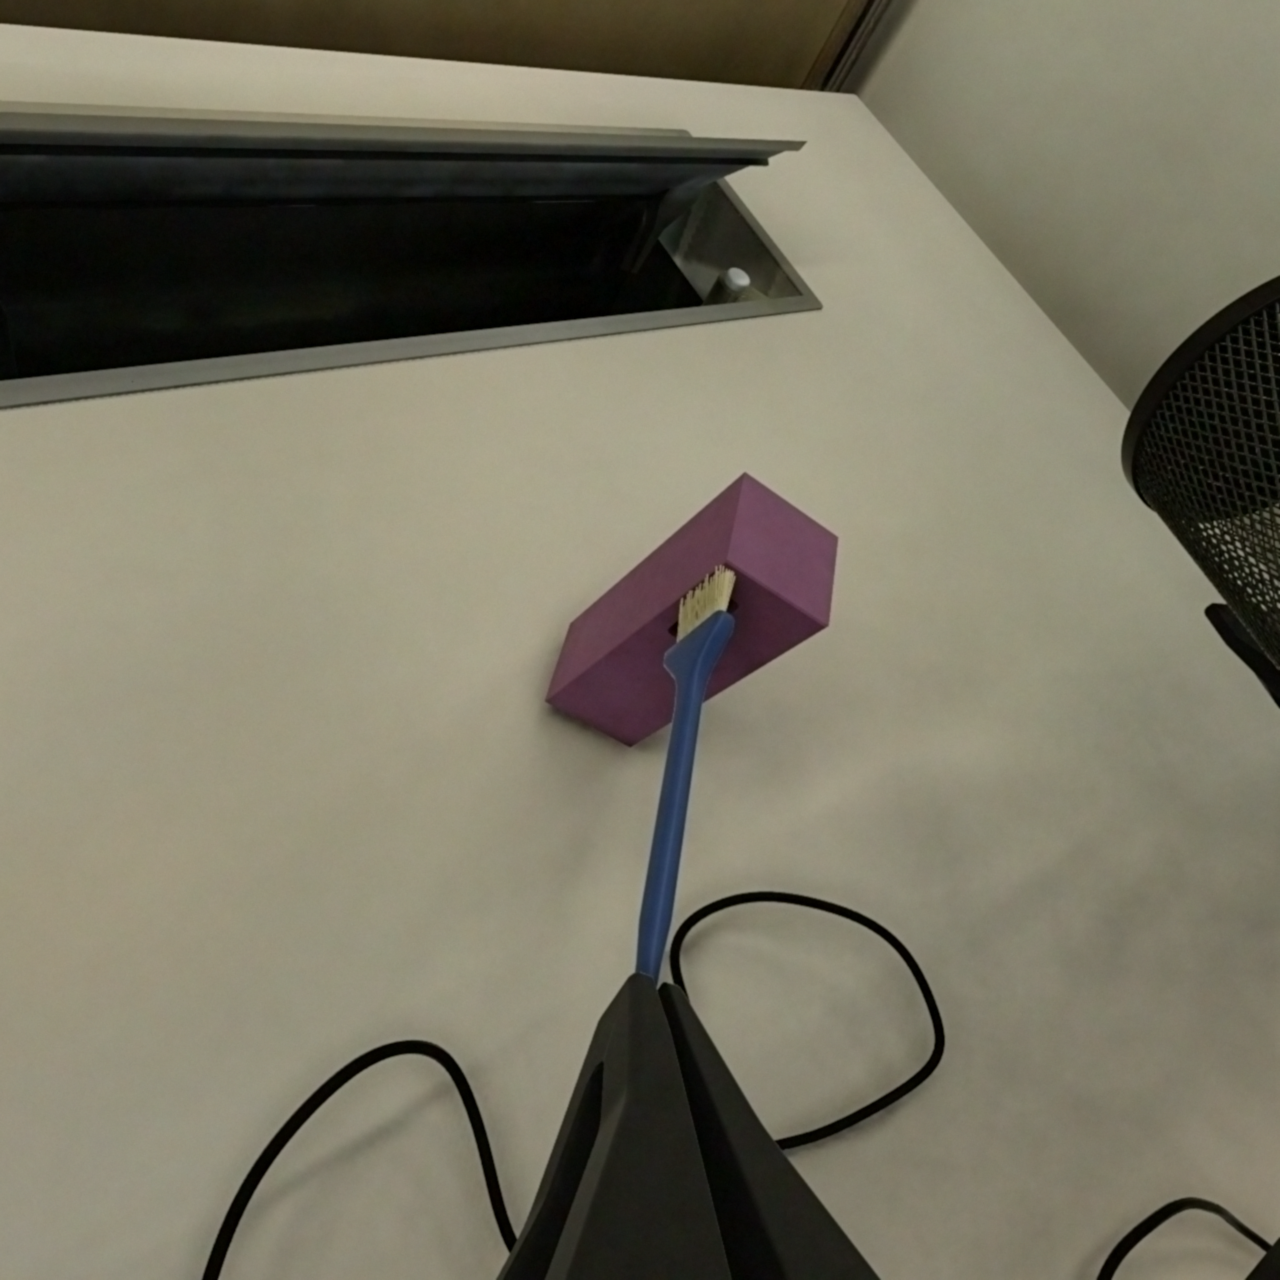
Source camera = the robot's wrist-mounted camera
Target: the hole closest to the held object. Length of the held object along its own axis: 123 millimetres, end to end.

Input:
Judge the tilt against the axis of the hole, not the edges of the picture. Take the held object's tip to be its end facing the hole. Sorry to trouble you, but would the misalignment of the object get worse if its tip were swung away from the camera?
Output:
Yes
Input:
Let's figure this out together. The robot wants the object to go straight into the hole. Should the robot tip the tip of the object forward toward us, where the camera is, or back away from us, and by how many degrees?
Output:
Forward toward us, 6.6 degrees.
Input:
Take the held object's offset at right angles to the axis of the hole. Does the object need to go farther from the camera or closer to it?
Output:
Farther from the camera, by 15 mm.
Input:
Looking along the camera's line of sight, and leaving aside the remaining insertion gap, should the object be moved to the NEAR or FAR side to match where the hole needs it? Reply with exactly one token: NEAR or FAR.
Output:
FAR
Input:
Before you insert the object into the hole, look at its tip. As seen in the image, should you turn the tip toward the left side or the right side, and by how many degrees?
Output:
The right side, 2.3 degrees
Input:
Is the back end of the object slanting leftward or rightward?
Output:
It slants rightward.
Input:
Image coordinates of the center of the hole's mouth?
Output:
(702, 618)
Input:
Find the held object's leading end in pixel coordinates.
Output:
(706, 587)
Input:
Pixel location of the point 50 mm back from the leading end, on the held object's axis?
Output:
(680, 749)
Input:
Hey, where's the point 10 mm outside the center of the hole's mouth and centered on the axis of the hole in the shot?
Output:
(695, 648)
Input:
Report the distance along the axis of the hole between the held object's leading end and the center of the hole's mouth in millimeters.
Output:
3 mm
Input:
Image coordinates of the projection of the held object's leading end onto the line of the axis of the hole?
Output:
(700, 627)
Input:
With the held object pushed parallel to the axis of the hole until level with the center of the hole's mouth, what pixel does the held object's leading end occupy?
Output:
(708, 579)
